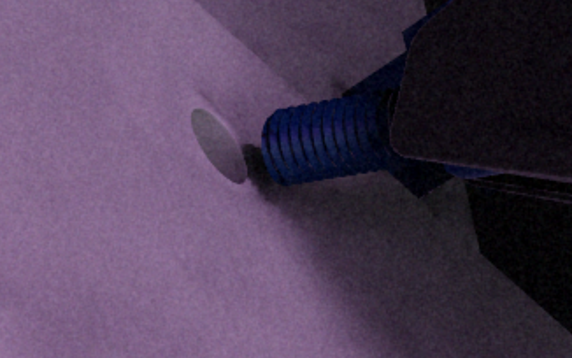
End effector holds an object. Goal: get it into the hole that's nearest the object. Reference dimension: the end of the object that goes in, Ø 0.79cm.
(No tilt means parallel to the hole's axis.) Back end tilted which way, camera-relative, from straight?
Toward the camera.
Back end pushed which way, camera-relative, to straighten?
Away from the camera.
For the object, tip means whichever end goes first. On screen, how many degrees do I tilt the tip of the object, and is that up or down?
20.2°, down
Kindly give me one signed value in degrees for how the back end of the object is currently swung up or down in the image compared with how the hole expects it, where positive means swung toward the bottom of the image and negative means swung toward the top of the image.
+20.2°
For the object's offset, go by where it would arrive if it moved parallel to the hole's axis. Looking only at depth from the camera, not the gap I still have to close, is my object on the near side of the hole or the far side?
It's on the far side.
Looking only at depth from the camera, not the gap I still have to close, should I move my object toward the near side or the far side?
Toward the near side.
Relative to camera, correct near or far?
Near
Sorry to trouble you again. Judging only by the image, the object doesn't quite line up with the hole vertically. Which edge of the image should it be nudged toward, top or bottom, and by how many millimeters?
Top, 4 mm
